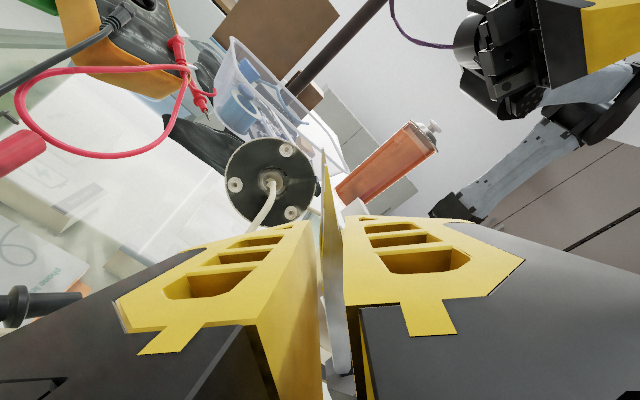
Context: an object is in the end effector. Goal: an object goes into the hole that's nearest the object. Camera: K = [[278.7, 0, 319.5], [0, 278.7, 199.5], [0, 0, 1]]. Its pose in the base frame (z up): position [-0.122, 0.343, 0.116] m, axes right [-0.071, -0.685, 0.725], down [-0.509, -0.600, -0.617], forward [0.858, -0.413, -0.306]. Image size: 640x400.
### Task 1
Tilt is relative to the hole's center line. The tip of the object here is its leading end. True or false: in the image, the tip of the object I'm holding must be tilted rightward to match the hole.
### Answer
True

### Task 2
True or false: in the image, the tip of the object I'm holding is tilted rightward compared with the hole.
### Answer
False

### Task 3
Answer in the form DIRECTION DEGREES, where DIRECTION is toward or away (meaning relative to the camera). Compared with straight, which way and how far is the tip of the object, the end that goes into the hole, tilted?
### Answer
away 7

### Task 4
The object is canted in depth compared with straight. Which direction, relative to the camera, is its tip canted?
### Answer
Away from the camera

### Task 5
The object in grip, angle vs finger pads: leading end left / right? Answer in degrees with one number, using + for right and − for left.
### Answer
-2

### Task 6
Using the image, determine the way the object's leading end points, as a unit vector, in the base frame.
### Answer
[-0.03, -0.79, -0.62]

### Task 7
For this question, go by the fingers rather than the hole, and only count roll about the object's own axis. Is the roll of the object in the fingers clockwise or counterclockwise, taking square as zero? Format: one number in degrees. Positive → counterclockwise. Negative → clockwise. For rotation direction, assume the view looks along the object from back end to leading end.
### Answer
4

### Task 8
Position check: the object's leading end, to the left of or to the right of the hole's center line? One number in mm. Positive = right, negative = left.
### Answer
-2.3

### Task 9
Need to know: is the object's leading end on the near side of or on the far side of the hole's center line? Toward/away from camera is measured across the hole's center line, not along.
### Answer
Near side

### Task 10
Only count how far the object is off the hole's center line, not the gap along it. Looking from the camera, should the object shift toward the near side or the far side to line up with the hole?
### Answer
Far side

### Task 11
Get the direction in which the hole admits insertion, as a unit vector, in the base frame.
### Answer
[-0.13, -0.87, -0.47]

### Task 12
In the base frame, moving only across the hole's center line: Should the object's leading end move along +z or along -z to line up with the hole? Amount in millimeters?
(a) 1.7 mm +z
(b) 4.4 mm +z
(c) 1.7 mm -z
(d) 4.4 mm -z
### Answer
a

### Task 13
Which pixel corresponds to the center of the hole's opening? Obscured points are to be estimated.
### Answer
[348, 368]

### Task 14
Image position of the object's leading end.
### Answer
[342, 369]

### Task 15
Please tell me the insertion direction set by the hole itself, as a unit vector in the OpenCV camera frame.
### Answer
[0.27, 0.88, 0.39]

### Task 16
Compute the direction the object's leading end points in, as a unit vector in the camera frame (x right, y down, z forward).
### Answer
[0.09, 0.87, 0.48]

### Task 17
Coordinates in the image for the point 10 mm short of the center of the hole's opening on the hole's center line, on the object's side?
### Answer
[342, 351]

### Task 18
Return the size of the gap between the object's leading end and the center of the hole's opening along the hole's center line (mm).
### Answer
2.0 mm

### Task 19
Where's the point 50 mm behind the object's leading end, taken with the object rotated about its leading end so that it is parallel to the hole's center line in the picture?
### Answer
[303, 265]

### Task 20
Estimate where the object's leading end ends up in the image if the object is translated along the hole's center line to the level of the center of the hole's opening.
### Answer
[343, 373]

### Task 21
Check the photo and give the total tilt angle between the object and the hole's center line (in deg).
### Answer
11°
